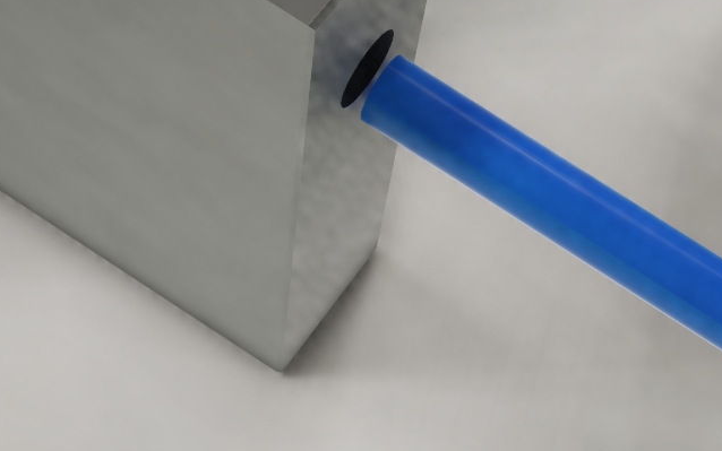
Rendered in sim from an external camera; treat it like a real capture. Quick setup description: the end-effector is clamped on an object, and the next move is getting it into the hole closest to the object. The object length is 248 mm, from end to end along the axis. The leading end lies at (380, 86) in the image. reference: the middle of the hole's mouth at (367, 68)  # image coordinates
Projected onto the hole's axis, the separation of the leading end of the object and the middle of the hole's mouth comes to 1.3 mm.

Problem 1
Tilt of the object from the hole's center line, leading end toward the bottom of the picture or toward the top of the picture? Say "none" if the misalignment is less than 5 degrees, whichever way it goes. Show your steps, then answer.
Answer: Leading end at (380, 86)
30 mm back along its center line: (619, 241)
If it were straight, that would be at (621, 239)
The difference has a component of 2.6 px toward the bottom of the picture
At about 9.67 px/mm, that's 2.6 / 9.67 = 0.3 mm
Its rear end leans asin(0.3 / 30) = 1° that way, so its leading end points toward the top of the picture
So: none
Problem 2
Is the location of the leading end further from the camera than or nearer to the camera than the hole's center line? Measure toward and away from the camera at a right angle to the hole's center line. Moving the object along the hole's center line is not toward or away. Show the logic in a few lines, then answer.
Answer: Leading end at (380, 86), hole at (367, 68)
Gap along the axis ≈ 1.3 mm
Pushed straight in, it lands at (370, 80)
Its miss has a component of 8.4 px further from the camera
Scale that way ≈ 2.19 px/mm
Offset = 8.4 / 2.19 = 3.8 mm
So: Further
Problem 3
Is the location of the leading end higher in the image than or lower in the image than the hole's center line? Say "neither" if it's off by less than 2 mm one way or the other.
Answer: neither
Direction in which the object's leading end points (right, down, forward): [-0.83, -0.55, 0.10]
